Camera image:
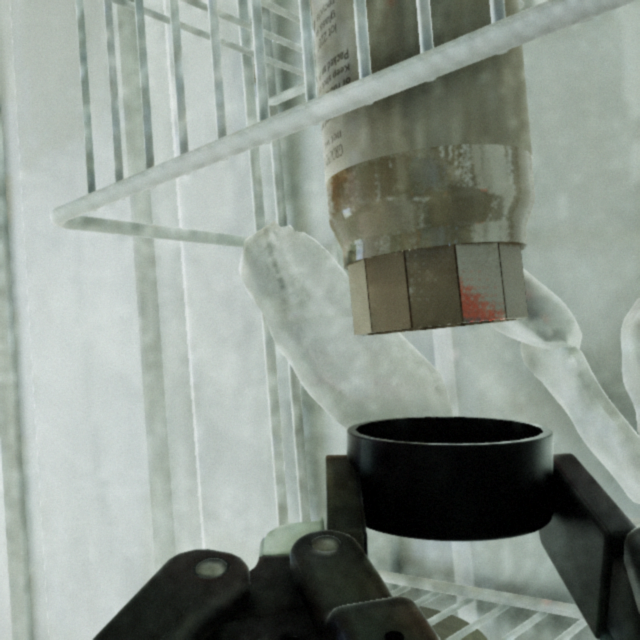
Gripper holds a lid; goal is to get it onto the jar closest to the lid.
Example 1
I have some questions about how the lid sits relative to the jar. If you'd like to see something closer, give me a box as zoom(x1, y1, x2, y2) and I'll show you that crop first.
zoom(260, 290, 610, 640)
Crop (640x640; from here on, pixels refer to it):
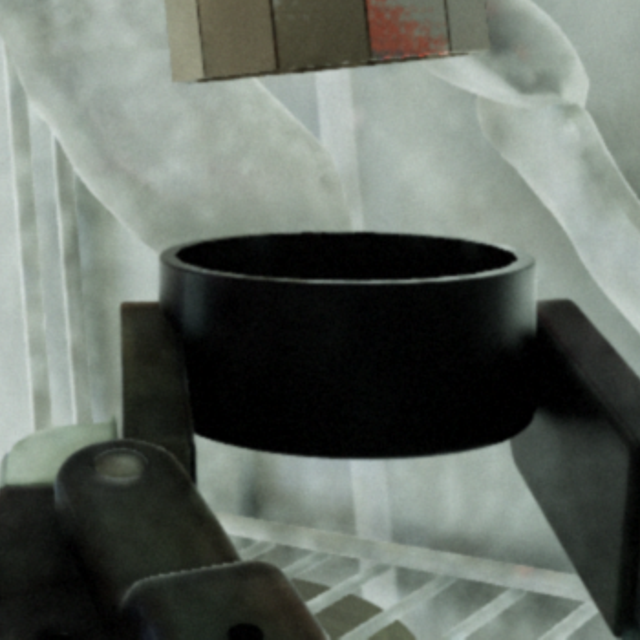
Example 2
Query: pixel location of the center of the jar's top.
(330, 68)
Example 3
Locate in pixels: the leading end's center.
(342, 253)
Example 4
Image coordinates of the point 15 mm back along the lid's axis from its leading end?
(344, 377)
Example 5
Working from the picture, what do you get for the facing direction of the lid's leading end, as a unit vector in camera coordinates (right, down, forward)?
[-0.02, -1.00, 0.01]
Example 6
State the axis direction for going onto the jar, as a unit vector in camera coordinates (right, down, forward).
[-0.09, -0.99, 0.04]
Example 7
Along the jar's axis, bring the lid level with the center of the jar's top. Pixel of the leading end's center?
(324, 69)
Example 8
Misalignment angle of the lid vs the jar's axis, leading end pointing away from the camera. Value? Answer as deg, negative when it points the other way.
-1
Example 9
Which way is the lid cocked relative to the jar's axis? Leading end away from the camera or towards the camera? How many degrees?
towards, 1°
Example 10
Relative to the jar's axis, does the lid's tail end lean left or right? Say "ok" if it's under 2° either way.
left
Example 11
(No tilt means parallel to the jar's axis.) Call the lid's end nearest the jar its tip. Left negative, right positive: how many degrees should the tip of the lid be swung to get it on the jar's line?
-5°
